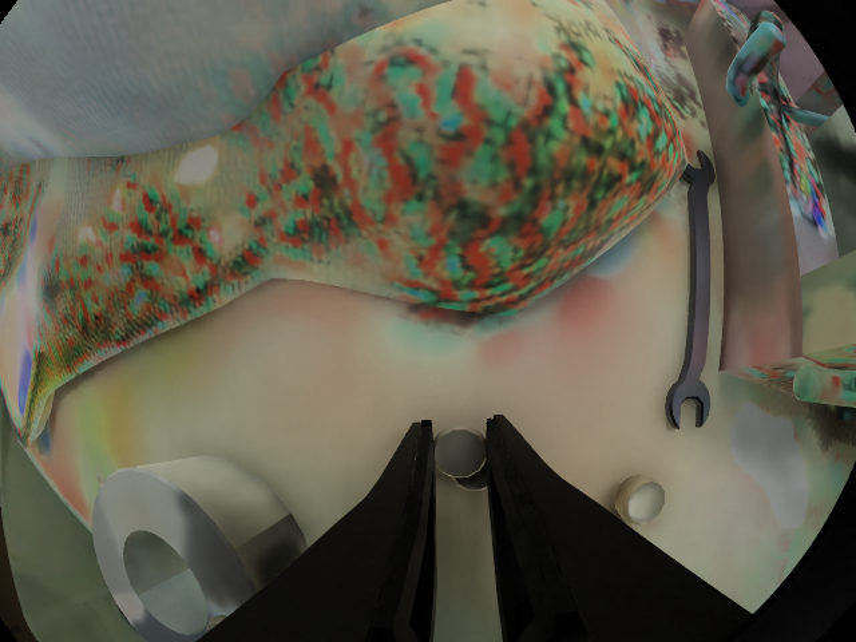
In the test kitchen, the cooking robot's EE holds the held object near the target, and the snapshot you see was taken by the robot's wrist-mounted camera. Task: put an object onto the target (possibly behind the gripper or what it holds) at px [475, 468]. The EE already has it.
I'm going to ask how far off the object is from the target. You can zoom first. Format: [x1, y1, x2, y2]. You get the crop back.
[400, 350, 540, 490]
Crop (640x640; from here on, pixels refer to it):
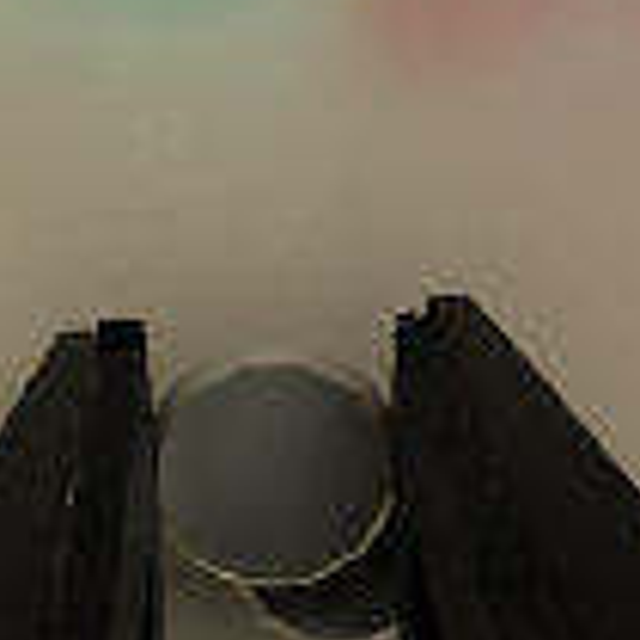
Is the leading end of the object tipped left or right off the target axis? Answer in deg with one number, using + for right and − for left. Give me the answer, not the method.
-1
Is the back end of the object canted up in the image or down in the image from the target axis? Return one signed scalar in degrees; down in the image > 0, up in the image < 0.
8
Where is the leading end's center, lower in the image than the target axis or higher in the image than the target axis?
Higher
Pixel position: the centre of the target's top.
(343, 541)
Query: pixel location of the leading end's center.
(272, 454)
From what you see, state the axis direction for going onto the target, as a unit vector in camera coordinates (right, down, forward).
[0.07, 0.21, 0.98]
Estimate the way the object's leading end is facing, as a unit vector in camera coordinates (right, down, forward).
[0.06, 0.07, 1.00]
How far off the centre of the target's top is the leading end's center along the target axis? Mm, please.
Unclear when looking along the axis: roughly 0 to 12 mm. A look from the side would settle it.
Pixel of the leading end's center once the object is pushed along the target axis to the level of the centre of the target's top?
(270, 440)
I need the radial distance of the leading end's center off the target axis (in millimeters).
8.6 mm
